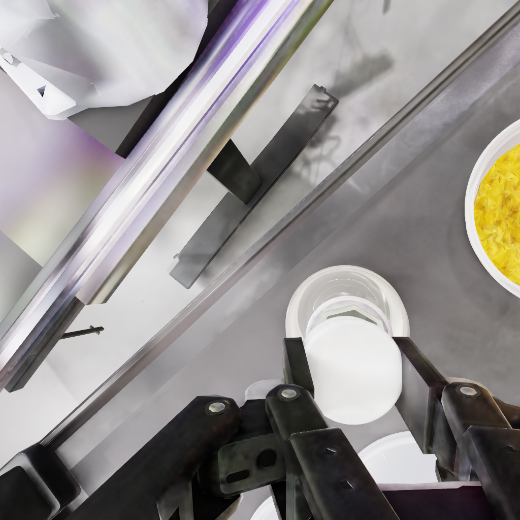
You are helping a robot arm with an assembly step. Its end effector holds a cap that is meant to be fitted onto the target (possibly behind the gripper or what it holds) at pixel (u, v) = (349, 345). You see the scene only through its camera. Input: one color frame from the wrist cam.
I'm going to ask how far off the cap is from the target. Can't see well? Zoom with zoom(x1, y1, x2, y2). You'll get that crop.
zoom(270, 250, 460, 440)
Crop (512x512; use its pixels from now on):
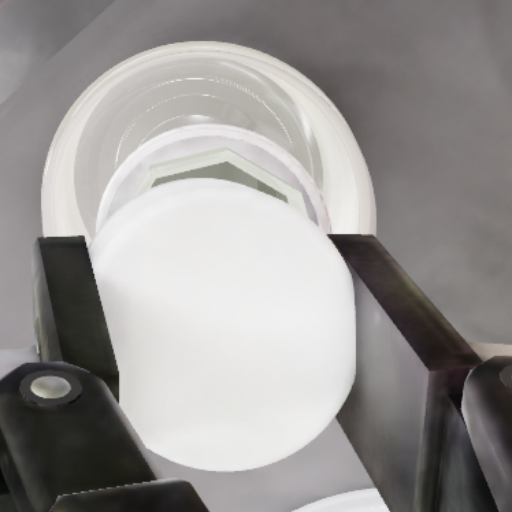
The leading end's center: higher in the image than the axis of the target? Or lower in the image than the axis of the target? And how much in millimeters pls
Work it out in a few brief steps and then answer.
Leading end at [203, 309], target at [214, 256]
Gap along the axis ≈ 6.8 mm
Pushed straight on, it lands at [202, 300]
Its miss has a component of 44.4 px toward the bottom of the picture
Scale that way ≈ 7.34 px/mm
Offset = 44.4 / 7.34 = 6.0 mm
Answer: Lower, 6.0 mm
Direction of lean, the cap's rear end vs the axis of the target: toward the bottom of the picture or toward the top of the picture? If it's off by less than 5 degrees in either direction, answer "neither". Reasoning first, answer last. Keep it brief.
Leading end at [203, 309]
10 mm back along its center line: [217, 322]
If it were straight, that would be at [205, 324]
The difference has a component of 2.9 px toward the top of the picture
At about 8.16 px/mm, that's 2.9 / 8.16 = 0.4 mm
Its rear end leans asin(0.4 / 10) = 2° that way, so its leading end points toward the bottom of the picture
Answer: neither
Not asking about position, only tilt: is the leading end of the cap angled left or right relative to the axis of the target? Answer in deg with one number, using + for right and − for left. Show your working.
Leading end at [203, 309]
10 mm back along its center line: [217, 322]
If it were straight, that would be at [205, 324]
The difference has a component of 11.7 px right
At about 8.24 px/mm, that's 11.7 / 8.24 = 1.4 mm
Its rear end leans asin(1.4 / 10) = 8° that way, so its leading end points left
Answer: -8
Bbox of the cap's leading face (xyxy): [73, 177, 334, 444]
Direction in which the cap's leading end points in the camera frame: [0.01, 0.08, 1.00]
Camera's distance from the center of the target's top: 17.4 cm
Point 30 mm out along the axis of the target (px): [224, 294]
